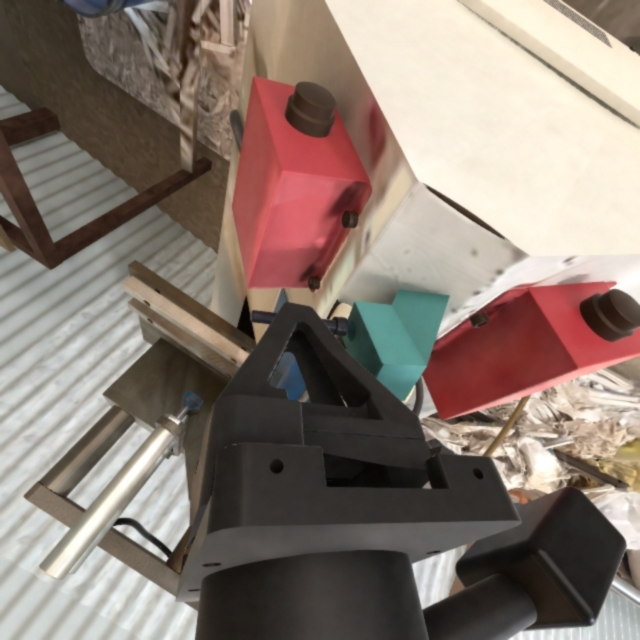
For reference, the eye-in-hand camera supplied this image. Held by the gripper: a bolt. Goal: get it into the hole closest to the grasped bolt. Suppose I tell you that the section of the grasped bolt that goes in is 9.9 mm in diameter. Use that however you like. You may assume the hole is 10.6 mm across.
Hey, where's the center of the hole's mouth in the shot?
(351, 331)
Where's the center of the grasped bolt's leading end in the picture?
(344, 327)
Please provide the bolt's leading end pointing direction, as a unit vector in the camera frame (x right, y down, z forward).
[0.93, 0.12, 0.36]
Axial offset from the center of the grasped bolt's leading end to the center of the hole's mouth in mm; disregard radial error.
3.7 mm
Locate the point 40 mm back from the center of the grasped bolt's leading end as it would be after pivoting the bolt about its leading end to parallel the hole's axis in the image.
(267, 320)
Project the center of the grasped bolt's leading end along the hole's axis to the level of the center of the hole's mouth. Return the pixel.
(351, 327)
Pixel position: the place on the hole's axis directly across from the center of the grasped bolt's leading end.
(344, 330)
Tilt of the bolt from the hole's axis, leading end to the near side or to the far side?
Far side
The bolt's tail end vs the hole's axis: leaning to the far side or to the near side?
Near side
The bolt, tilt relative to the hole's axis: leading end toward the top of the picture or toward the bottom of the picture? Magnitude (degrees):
Down, 2 degrees
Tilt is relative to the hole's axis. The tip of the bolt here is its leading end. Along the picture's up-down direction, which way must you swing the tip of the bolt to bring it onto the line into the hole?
Upward
